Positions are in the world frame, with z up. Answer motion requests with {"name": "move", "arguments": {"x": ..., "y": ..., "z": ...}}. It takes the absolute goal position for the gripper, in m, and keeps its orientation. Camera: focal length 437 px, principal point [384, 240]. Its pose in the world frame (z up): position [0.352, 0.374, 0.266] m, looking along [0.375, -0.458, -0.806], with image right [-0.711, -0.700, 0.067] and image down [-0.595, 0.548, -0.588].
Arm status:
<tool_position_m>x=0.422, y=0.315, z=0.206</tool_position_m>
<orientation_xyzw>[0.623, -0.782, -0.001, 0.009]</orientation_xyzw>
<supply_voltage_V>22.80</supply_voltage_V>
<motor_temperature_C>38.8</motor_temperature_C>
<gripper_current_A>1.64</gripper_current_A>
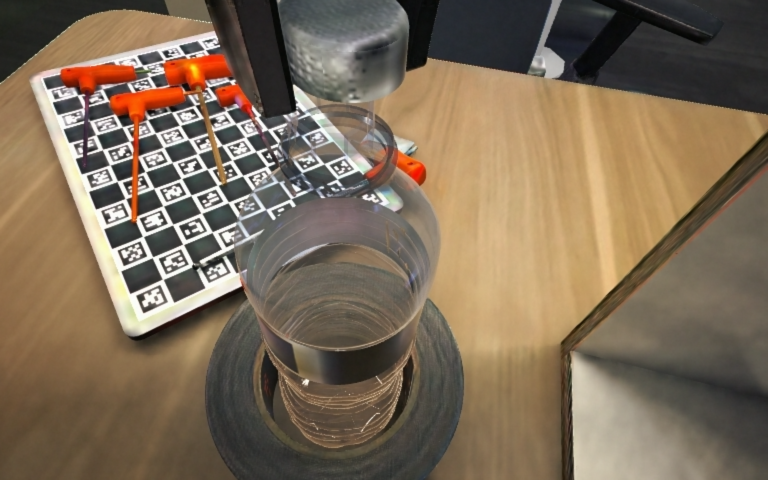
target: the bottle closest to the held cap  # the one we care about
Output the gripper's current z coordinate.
0.206 m

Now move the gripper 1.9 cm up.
{"name": "move", "arguments": {"x": 0.422, "y": 0.315, "z": 0.225}}

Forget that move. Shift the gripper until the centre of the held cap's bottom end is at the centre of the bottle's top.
{"name": "move", "arguments": {"x": 0.423, "y": 0.318, "z": 0.196}}
